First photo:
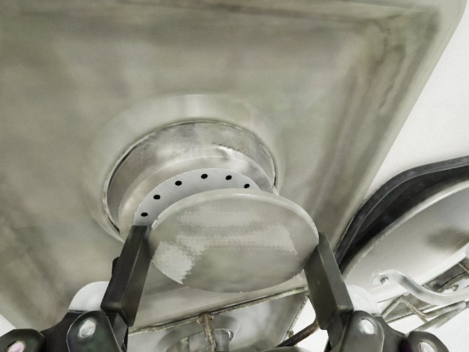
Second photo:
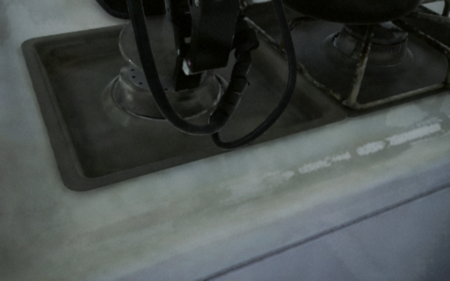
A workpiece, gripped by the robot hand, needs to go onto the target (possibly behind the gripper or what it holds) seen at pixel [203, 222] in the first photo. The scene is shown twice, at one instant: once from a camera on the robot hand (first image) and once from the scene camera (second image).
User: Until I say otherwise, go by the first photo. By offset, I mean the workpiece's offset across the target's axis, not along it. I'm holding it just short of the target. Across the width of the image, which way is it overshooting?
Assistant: To the right.
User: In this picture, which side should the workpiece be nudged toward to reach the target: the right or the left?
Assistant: It should be nudged toward the left.
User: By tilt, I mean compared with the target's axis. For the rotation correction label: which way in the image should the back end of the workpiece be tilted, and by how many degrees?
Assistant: Right, 15°
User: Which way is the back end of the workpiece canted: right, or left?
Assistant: It's canted left.
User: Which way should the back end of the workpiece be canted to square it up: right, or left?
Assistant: It should be canted right.
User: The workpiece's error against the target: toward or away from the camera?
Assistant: Away
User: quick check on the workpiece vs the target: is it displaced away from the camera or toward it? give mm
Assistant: away from the camera, 7.7 mm
